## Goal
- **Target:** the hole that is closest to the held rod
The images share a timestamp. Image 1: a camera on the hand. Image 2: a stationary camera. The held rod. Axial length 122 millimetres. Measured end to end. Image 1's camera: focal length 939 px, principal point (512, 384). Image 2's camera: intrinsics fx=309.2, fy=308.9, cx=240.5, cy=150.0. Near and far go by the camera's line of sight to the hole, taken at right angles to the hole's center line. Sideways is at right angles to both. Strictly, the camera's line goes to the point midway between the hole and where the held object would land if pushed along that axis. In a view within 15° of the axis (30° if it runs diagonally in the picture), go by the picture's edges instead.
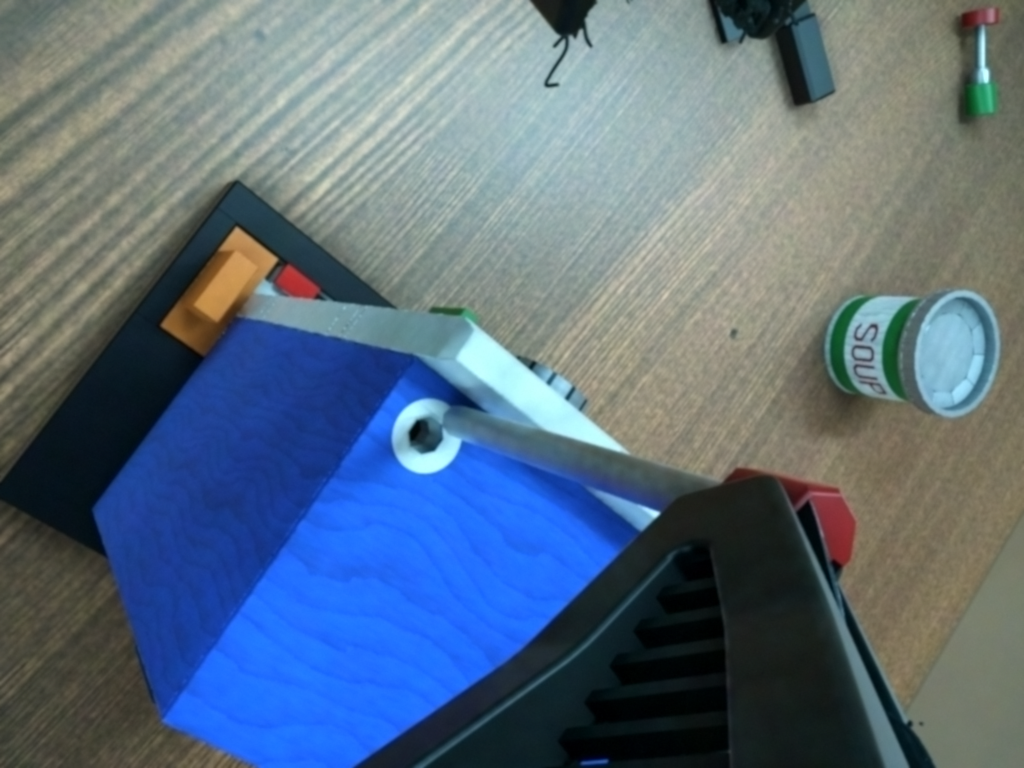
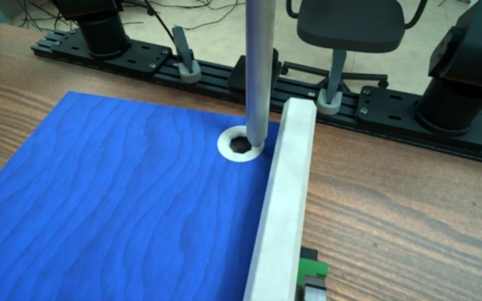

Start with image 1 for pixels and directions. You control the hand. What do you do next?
Tilt the held rod's tail end 2.2° farther from the camera, pivoting on its leading end. Move the held rod 5.7 mm down in the image and 2.6 mm closer to the camera. Then push it straight in.
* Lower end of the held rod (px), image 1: (448, 418)
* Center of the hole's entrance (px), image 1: (427, 436)
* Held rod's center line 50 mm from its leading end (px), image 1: (547, 450)
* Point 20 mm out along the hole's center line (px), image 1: (462, 450)
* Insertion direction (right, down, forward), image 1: [-0.47, -0.11, 0.88]
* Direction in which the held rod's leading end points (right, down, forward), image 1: [-0.44, -0.09, 0.89]
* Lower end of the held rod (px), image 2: (256, 144)
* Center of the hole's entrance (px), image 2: (240, 142)
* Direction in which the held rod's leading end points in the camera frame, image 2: [0.02, 0.65, 0.76]
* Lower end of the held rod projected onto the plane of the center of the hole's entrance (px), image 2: (256, 147)
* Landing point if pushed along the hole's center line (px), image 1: (445, 417)
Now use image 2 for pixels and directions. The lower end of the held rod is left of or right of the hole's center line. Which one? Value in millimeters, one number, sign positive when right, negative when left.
+5.8
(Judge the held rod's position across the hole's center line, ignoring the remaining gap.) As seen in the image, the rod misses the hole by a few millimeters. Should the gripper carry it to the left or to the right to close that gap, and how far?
To the left, 5.8 mm
